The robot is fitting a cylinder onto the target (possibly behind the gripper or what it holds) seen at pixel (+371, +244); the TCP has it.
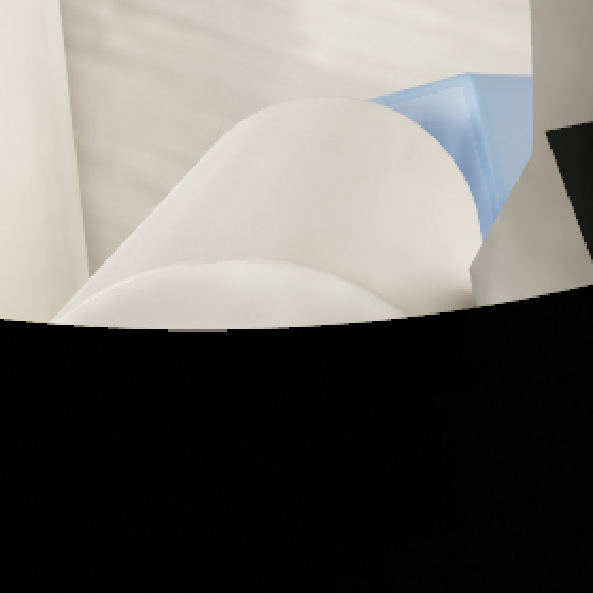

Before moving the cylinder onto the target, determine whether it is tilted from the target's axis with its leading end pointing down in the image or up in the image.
Up

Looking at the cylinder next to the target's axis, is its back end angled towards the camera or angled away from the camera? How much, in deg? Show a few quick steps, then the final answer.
Leading end at [327, 245]
30 mm back along its center line: [308, 308]
If it were straight, that would be at [162, 268]
The difference has a component of 122.3 px towards the camera
At about 10.61 px/mm, that's 122.3 / 10.61 = 11.5 mm
Its back end leans asin(11.5 / 30) = 23° that way, so its leading end points away from the camera
So: Towards, 23°

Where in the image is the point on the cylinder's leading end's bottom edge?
[350, 393]

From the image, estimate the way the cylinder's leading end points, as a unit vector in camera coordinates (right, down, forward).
[0.12, -0.11, 0.99]

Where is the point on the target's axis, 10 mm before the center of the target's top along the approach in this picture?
[326, 250]

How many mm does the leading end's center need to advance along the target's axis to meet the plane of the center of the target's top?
9.9 mm

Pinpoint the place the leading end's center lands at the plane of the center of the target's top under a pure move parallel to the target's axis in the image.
[372, 239]

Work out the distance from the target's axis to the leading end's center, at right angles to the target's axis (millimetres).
0.5 mm
